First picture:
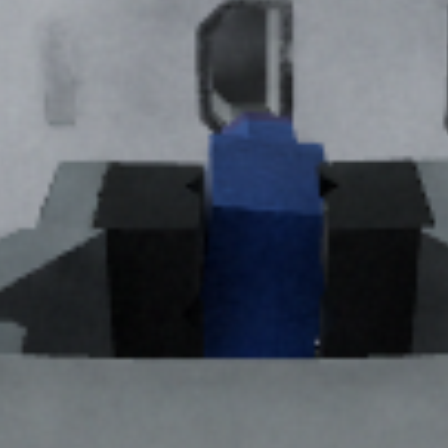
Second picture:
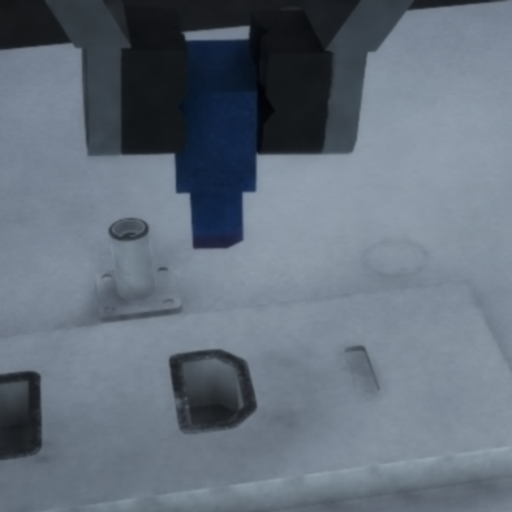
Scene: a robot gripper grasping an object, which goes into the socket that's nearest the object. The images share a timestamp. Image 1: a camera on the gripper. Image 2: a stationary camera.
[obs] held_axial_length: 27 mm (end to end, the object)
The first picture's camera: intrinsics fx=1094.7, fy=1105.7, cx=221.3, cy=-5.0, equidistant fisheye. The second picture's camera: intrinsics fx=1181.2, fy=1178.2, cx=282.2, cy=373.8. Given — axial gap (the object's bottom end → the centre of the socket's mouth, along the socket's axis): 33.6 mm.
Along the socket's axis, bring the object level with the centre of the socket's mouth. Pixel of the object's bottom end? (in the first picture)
[221, 86]
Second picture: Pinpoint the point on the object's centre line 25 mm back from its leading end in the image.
[212, 79]
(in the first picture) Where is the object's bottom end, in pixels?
[247, 180]
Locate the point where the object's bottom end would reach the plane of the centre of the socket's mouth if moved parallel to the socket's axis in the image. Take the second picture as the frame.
[230, 379]
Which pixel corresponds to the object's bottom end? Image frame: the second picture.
[218, 222]
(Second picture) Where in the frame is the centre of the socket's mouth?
[213, 388]
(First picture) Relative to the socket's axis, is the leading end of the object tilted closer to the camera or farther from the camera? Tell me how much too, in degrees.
Closer, 1 degree
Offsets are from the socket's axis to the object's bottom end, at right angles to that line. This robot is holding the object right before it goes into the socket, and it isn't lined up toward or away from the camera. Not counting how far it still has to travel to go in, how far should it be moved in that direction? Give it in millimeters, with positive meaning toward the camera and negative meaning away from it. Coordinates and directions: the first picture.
+1.1 mm
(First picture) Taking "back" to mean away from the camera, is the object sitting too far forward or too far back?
too far back
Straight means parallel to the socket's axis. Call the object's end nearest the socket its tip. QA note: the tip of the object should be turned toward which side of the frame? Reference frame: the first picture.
Left
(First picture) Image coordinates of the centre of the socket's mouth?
[245, 72]
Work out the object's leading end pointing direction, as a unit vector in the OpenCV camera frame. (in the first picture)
[-0.06, -0.29, 0.96]
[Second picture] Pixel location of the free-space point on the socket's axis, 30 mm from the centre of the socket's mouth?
[200, 250]
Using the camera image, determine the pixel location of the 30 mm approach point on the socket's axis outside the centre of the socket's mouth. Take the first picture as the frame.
[272, 150]
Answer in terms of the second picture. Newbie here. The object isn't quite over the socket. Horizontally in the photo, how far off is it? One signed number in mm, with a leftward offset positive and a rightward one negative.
-3.4 mm
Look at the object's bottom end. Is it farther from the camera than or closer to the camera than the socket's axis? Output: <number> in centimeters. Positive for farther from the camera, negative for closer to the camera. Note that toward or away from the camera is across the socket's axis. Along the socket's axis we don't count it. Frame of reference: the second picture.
0.24
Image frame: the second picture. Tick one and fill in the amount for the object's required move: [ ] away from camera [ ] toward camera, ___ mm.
Toward camera, 2.4 mm
